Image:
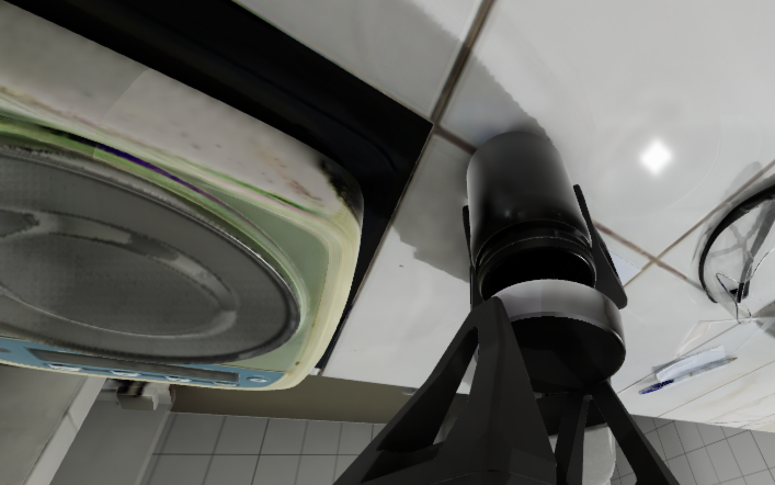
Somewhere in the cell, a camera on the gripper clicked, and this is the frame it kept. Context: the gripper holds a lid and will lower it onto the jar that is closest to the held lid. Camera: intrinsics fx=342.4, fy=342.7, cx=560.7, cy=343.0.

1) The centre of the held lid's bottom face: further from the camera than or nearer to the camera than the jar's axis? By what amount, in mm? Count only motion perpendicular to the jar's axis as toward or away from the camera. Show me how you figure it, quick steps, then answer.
Leading end at [550, 329], jar at [540, 290]
Gap along the axis ≈ 26.1 mm
Pushed straight on, it lands at [541, 286]
Its miss has a component of 3.2 px nearer to the camera
Scale that way ≈ 1.32 px/mm
Offset = 3.2 / 1.32 = 2.4 mm
So: nearer, 2.4 mm

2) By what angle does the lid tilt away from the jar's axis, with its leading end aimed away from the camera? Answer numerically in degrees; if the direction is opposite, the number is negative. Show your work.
Leading end at [550, 329]
10 mm back along its center line: [550, 348]
If it were straight, that would be at [554, 348]
The difference has a component of 0.9 px nearer to the camera
At about 1.14 px/mm, that's 0.9 / 1.14 = 0.8 mm
Its back end leans asin(0.8 / 10) = 5° that way, so its leading end points further from the camera
So: 5

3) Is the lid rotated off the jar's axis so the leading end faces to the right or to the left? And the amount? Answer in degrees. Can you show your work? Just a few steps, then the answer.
Leading end at [550, 329]
10 mm back along its center line: [550, 348]
If it were straight, that would be at [554, 348]
The difference has a component of 3.9 px to the left
At about 2.27 px/mm, that's 3.9 / 2.27 = 1.7 mm
Its back end leans asin(1.7 / 10) = 10° that way, so its leading end points to the right
So: right, 10°
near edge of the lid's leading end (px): [541, 277]
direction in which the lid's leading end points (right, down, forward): [-0.01, -0.82, 0.57]
